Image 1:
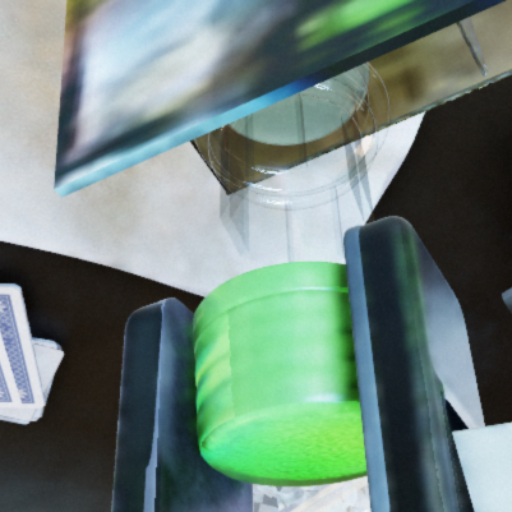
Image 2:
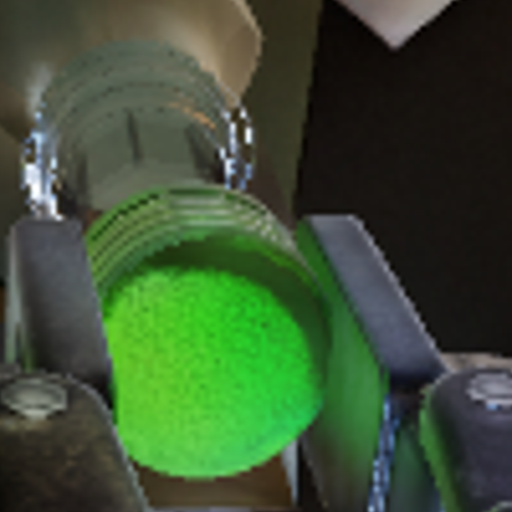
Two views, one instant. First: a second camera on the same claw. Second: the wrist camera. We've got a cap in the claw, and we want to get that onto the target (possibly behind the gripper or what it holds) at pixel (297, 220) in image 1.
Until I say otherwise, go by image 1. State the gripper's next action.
Tilt the cap's rear end 9° nearer to the camera, pivoting on its leading end. Shift the cap 1.6 mm nearer to the camera. Then push it straight on.
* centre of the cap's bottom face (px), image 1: (297, 317)
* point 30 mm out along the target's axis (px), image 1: (311, 411)
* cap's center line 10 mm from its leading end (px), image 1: (304, 390)
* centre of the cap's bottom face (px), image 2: (183, 298)
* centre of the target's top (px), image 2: (155, 239)
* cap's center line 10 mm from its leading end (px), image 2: (198, 334)
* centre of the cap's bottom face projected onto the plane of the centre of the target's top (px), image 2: (168, 230)
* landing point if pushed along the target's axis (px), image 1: (291, 229)
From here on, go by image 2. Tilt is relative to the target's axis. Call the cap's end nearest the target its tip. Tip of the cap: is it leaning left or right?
Left.
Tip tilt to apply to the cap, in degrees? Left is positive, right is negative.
-4°
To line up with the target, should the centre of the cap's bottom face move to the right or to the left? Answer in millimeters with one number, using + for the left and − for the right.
1.7
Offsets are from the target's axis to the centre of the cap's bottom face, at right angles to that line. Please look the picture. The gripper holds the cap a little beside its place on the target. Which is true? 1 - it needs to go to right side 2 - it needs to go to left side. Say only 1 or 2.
2
